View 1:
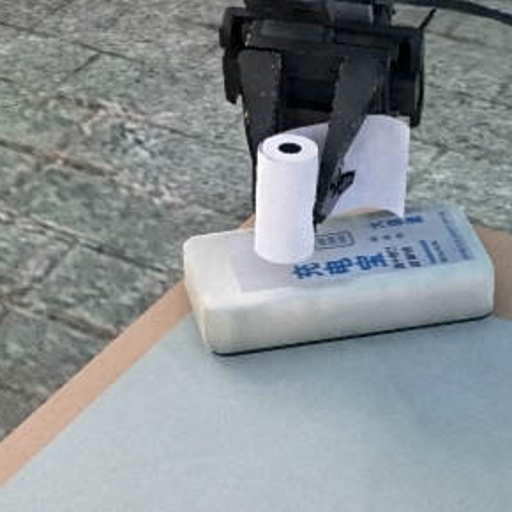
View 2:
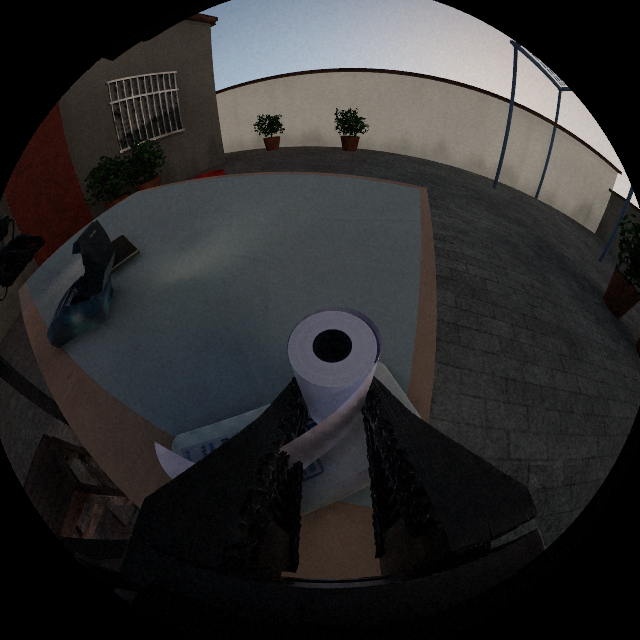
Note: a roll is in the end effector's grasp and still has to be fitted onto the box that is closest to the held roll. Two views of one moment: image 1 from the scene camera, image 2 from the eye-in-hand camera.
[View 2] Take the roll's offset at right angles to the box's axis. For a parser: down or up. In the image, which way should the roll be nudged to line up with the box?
down
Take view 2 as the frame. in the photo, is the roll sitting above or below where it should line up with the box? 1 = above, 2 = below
1
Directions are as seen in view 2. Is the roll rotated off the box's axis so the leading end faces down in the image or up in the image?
up
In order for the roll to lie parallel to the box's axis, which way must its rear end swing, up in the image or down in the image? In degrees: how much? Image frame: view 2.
up, 3°
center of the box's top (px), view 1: [335, 252]
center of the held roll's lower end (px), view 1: [324, 231]
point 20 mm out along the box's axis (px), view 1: [335, 218]
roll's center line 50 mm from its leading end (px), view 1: [328, 144]
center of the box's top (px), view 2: [295, 452]
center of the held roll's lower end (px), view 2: [302, 441]
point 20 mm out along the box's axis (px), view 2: [290, 445]
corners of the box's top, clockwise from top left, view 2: [169, 436], [379, 356], [436, 440], [196, 540]
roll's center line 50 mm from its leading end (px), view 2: [278, 414]
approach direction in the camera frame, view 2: [0.02, 0.66, 0.75]
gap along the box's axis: 13.7 mm
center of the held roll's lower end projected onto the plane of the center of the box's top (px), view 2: [304, 446]
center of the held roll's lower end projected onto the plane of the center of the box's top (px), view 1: [324, 254]
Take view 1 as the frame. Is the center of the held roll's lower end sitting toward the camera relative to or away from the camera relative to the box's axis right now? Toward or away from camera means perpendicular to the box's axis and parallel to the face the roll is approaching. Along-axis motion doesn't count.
toward
